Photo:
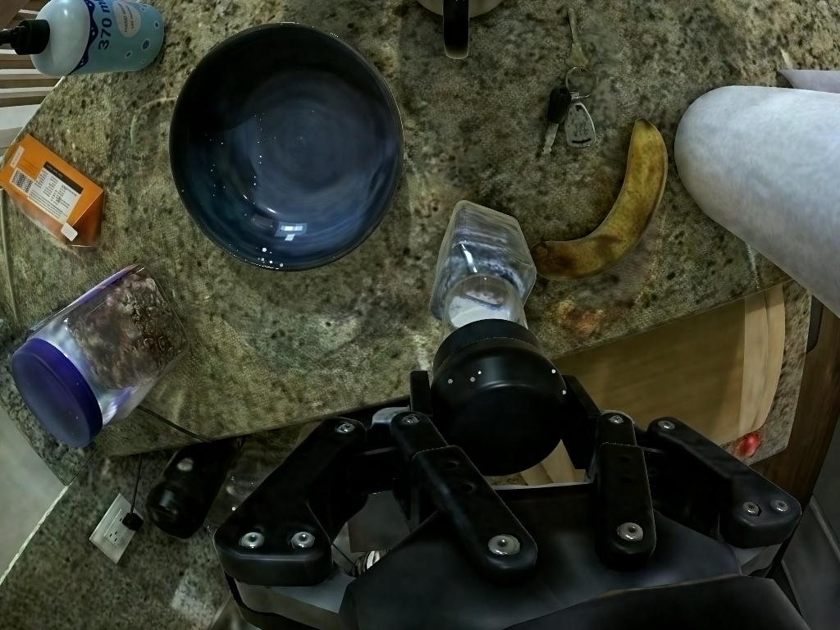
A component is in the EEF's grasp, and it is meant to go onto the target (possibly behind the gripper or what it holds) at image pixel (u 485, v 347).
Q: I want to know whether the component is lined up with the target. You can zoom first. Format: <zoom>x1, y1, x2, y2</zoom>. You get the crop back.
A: <zoom>360, 280, 590, 510</zoom>
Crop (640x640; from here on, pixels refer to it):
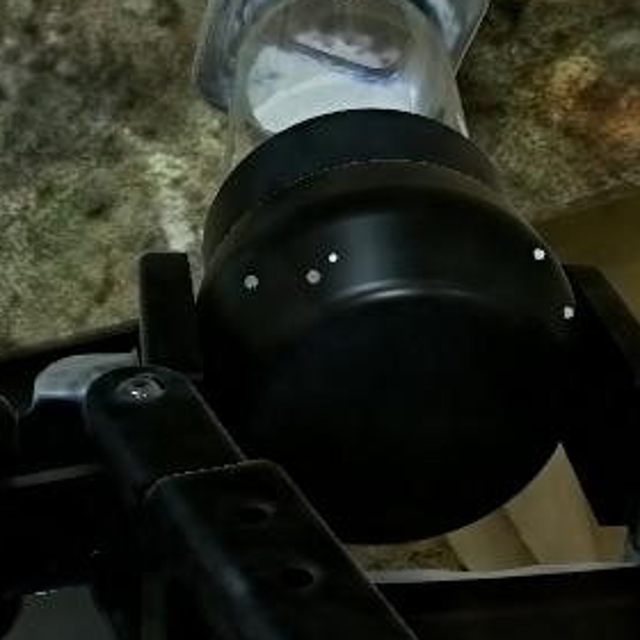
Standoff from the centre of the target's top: 27.1 mm
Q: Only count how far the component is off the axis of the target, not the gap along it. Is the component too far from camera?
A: No
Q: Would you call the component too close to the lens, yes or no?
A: Yes
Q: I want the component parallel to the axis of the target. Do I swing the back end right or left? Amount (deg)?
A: 5° left
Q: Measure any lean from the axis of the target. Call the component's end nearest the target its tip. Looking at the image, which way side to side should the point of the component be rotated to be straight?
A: Right
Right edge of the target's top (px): [471, 181]
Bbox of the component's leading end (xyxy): [201, 106, 511, 366]
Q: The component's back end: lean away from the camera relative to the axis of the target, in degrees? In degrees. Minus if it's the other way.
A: -1
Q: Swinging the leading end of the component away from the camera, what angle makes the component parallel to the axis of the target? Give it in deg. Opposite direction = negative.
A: -1
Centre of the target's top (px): [348, 189]
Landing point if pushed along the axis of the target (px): [353, 154]
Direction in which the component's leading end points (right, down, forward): [0.01, -0.45, 0.89]
